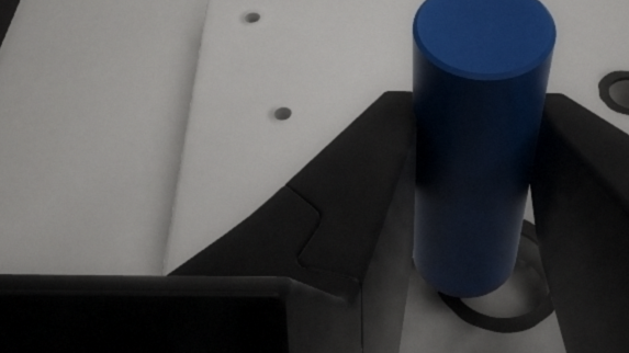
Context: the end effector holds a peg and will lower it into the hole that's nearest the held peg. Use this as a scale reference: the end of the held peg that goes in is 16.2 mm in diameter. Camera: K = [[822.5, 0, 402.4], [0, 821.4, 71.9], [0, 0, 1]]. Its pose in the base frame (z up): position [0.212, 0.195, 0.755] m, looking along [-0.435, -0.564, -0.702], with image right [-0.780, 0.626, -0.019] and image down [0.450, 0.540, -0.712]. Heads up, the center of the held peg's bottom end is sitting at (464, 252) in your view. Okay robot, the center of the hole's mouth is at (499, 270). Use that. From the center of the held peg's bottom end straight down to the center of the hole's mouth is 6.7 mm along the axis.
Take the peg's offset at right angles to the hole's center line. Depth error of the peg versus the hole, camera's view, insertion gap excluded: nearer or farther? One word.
nearer

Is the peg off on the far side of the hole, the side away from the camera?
No

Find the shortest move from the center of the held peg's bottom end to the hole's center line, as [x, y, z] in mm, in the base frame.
[-5.3, 3.1, 0.0]

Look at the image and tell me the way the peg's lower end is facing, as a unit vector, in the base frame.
[-0.02, -0.04, -1.00]

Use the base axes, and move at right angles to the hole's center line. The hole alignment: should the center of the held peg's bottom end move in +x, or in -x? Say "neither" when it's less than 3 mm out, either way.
-x

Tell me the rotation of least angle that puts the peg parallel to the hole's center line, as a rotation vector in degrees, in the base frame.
[2, -1, 0]

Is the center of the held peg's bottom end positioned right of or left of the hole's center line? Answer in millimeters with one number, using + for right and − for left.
-6

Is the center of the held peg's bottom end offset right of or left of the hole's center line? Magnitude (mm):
6 mm left

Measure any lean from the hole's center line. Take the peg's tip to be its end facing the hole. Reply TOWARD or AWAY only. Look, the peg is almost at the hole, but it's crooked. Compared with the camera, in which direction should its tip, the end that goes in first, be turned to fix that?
TOWARD

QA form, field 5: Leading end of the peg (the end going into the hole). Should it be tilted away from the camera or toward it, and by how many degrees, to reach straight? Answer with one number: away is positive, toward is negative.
-2°
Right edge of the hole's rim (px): (553, 276)
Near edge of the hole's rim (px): (496, 317)
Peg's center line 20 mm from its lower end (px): (470, 177)
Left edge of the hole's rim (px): (447, 263)
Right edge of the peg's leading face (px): (515, 258)
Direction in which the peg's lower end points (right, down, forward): [0.01, 0.68, 0.73]
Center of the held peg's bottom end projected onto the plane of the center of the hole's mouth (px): (462, 275)
